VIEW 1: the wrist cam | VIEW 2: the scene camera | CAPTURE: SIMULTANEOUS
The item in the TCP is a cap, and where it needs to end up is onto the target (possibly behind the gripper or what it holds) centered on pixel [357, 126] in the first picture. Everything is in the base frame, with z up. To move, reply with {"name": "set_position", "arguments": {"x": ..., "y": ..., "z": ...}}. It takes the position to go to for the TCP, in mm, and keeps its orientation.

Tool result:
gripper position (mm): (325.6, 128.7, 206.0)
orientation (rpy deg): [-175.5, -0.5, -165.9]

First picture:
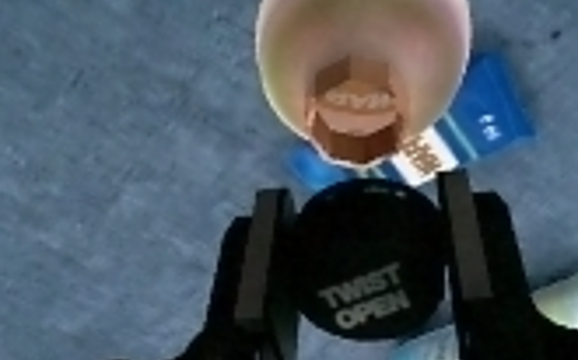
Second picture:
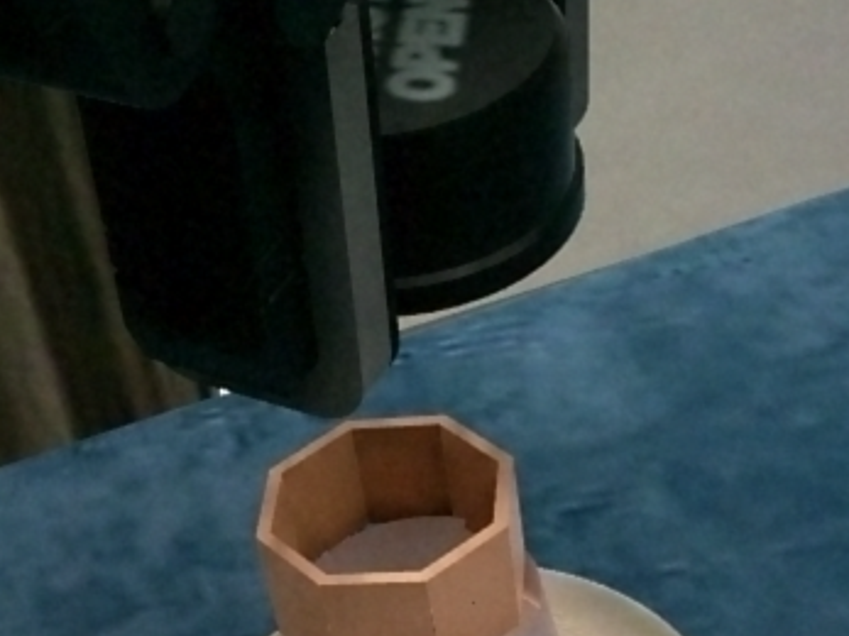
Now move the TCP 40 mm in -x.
{"name": "set_position", "arguments": {"x": 285.6, "y": 128.7, "z": 206.0}}
